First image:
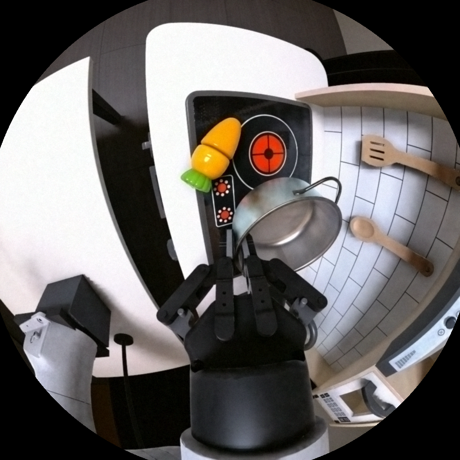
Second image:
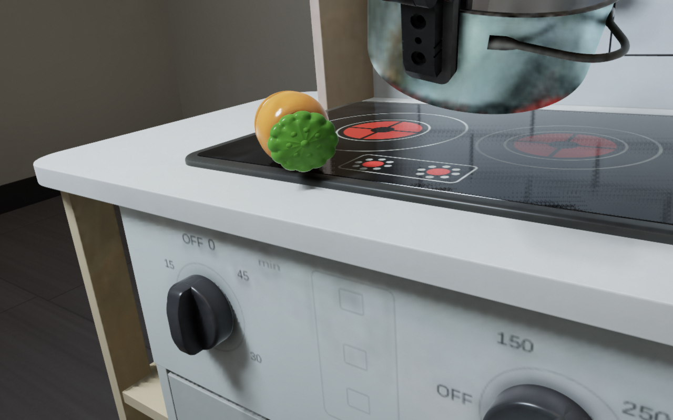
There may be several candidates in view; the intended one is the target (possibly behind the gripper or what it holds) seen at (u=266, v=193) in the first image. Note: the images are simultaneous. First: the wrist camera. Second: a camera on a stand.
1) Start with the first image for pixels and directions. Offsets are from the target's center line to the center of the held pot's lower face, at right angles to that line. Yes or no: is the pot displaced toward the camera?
Yes
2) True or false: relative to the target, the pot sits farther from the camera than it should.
False
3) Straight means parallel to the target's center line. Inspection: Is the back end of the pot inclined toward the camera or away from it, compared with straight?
The back end is inclined 3° toward the camera.
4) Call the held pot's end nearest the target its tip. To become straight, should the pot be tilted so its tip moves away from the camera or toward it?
It should be tilted so its tip moves toward the camera.
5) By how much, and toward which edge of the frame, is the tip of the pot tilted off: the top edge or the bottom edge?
20° toward the top edge
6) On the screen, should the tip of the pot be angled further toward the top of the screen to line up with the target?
No
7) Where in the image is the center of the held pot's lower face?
(275, 215)
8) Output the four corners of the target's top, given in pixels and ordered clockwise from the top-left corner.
(192, 96), (310, 108), (300, 249), (217, 282)
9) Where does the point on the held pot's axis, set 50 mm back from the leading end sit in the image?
(292, 246)
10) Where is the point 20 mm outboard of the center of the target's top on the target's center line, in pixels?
(275, 197)
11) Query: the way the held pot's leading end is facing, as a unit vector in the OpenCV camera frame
[-0.17, -0.69, 0.70]
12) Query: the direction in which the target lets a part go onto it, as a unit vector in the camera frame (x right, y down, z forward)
[-0.39, -0.43, 0.81]
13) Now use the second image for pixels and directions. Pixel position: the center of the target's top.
(460, 138)
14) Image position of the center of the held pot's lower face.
(471, 67)
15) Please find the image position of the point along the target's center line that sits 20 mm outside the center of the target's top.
(460, 103)
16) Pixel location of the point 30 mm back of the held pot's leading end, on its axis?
(482, 10)
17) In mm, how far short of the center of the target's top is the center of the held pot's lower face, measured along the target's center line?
42.4 mm
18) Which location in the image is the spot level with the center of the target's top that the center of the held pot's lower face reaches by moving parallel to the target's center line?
(470, 146)
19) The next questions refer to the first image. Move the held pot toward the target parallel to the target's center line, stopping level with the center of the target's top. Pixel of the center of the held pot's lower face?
(257, 204)
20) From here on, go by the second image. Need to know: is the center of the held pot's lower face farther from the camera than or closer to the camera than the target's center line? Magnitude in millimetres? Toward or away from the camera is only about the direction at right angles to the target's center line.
Closer, 19.4 mm
